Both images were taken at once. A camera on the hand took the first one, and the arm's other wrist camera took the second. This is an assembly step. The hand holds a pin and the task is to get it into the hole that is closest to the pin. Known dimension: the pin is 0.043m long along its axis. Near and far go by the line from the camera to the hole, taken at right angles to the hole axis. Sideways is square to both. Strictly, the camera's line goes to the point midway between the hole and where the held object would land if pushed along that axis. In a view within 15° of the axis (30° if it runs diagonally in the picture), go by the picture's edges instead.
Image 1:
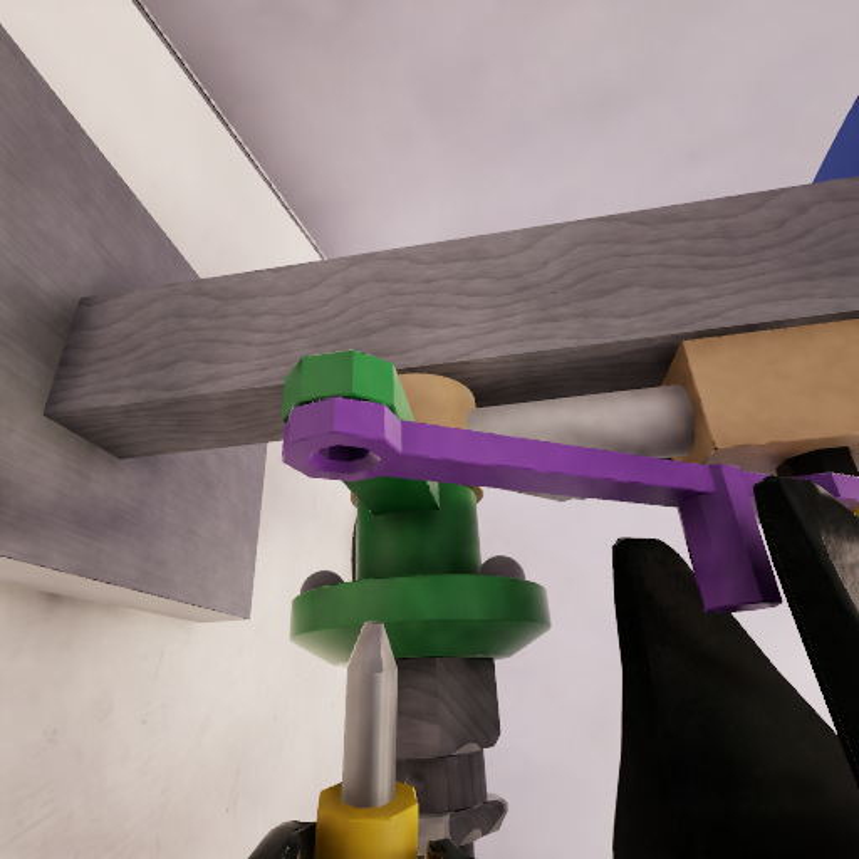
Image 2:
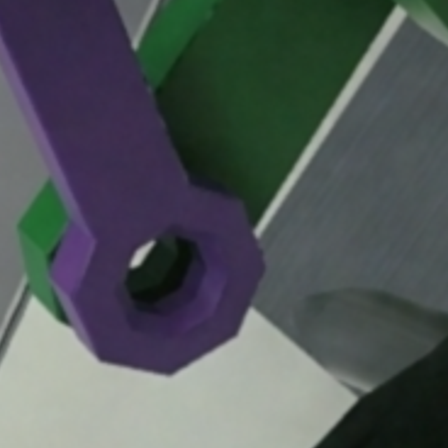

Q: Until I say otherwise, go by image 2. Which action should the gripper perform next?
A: Swing the pin's back end 11.5° down in the image and 3.1° towards the camera, pivoting on its leading end. Move the pin 4.9 mm down in the image and 4.2 mm away from the camera. Then push it straight in.
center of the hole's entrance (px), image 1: [344, 459]
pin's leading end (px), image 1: [373, 622]
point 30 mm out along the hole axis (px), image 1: [337, 672]
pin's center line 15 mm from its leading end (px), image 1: [369, 737]
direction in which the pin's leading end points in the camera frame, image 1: [0.01, -0.97, 0.25]
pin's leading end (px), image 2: [302, 312]
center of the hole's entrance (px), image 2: [172, 281]
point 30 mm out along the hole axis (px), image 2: [334, 419]
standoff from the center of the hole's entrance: 23.5 mm
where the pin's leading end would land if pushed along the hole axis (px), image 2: [177, 214]
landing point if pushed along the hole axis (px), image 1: [374, 470]
